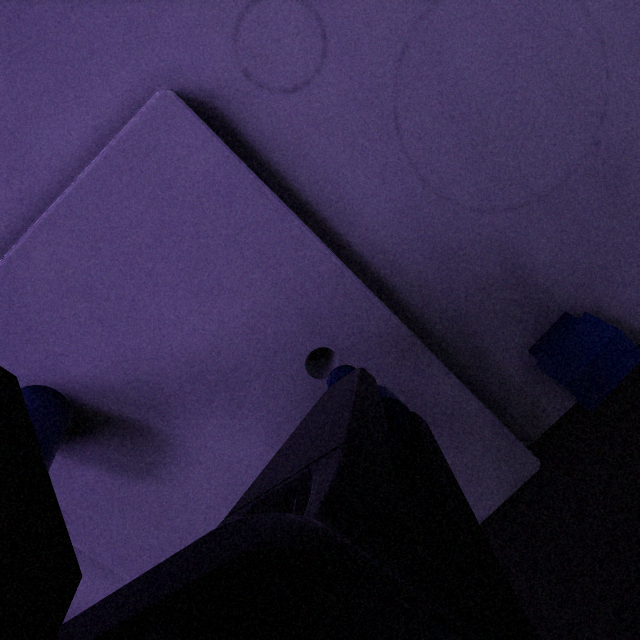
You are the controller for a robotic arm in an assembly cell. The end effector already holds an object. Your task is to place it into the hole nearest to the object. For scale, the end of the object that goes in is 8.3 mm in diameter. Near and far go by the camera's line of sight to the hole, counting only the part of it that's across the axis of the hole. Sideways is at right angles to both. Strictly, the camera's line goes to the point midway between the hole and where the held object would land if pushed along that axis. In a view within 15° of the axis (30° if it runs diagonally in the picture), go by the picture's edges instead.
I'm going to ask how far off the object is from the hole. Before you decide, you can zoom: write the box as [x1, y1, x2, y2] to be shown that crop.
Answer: [310, 300, 420, 410]
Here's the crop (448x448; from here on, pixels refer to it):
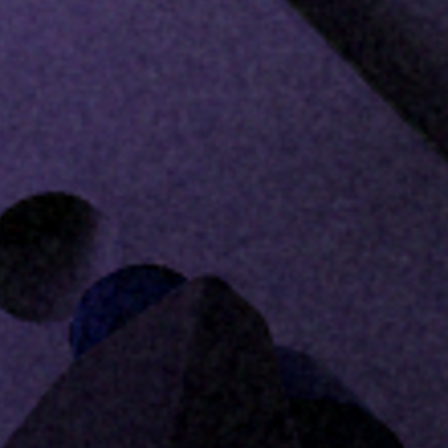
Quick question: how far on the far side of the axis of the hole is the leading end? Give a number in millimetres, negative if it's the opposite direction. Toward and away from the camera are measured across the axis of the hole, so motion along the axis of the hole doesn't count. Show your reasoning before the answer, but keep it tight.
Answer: Leading end at x=135, y=326, hole at x=50, y=259
Gap along the axis ≈ 18.3 mm
Pushed straight in, it lands at x=75, y=217
Its miss has a component of 26.1 px nearer to the camera
Scale that way ≈ 14.08 px/mm
Offset = 26.1 / 14.08 = 1.9 mm
Answer: -1.9
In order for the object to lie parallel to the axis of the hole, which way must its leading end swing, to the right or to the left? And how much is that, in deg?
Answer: Right, 5°
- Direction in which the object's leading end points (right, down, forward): [-0.24, -0.23, 0.94]
